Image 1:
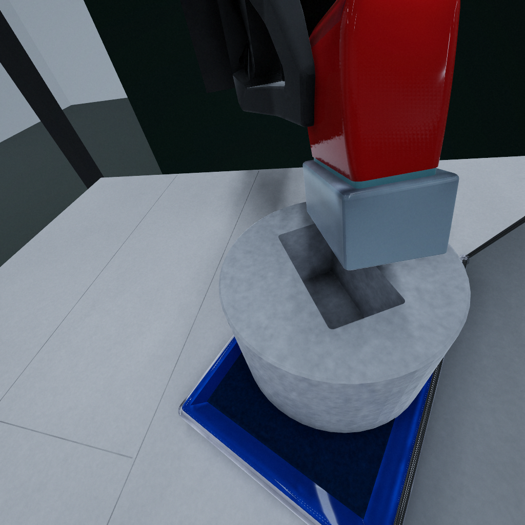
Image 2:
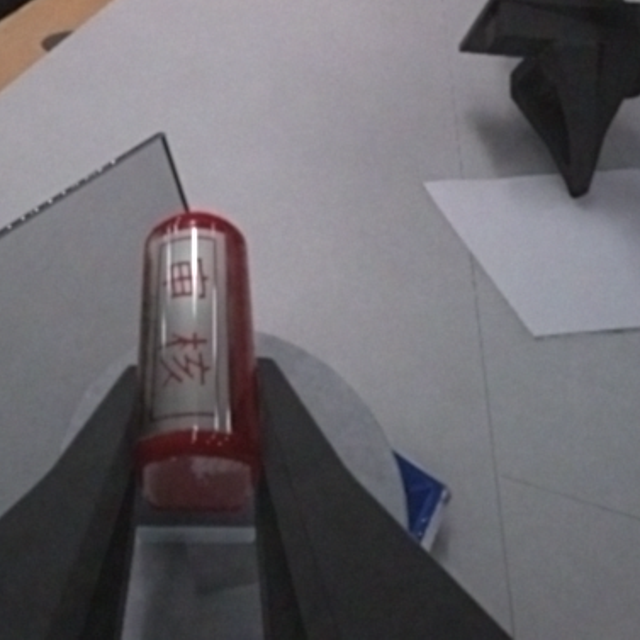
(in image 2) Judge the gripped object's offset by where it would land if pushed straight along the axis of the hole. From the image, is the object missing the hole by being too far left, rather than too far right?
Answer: Yes
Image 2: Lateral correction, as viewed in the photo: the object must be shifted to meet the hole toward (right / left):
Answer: Right
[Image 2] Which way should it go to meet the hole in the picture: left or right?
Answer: Right
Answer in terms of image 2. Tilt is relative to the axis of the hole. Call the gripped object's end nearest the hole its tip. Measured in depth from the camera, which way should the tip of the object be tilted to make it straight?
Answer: Toward the camera
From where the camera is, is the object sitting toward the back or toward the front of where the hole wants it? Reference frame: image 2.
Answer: back
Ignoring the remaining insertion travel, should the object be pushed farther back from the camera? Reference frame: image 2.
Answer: No.
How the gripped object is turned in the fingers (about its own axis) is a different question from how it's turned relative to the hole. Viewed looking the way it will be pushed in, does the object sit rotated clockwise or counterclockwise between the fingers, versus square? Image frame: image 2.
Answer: counterclockwise
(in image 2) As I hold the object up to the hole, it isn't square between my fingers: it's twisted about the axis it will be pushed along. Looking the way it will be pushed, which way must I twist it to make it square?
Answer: Clockwise
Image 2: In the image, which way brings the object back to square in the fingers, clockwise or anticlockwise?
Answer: clockwise
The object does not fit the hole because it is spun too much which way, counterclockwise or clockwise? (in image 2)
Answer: clockwise
